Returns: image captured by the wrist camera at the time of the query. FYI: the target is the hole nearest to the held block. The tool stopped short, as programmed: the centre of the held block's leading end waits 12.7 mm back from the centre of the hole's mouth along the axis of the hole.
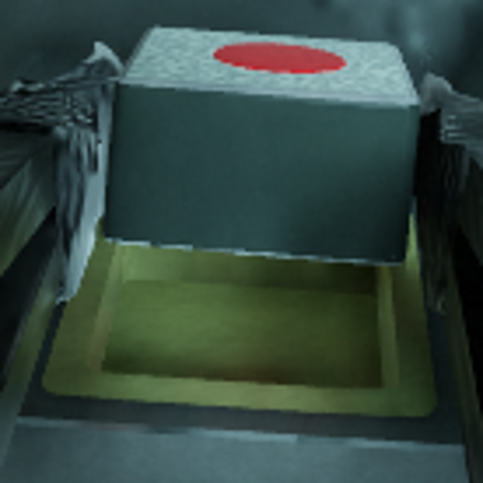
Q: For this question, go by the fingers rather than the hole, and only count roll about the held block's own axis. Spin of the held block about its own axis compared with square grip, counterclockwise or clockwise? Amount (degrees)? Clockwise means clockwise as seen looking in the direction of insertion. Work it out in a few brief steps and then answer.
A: Across its leading end, its midline runs from x=118, y=203 to x=397, y=226
Square in the fingers, that would run from x=118, y=203 to x=397, y=226
So it's rolled about 0°
=> 0 degrees
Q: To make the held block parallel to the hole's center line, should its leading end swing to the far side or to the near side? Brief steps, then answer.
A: If it were straight, the held block would be seen about 58° from end-on
It's seen about 73° from end-on
Its tail end leans 73 - 58 = 15° to the far side, so its leading end points to the near side
=> Far side
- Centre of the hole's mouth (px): x=251, y=287
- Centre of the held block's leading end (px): x=258, y=215
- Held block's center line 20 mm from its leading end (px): x=272, y=69
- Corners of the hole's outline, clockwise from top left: x=127, y=203, x=384, y=221, x=405, y=393, x=81, y=371
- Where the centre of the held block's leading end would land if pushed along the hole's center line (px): x=251, y=294
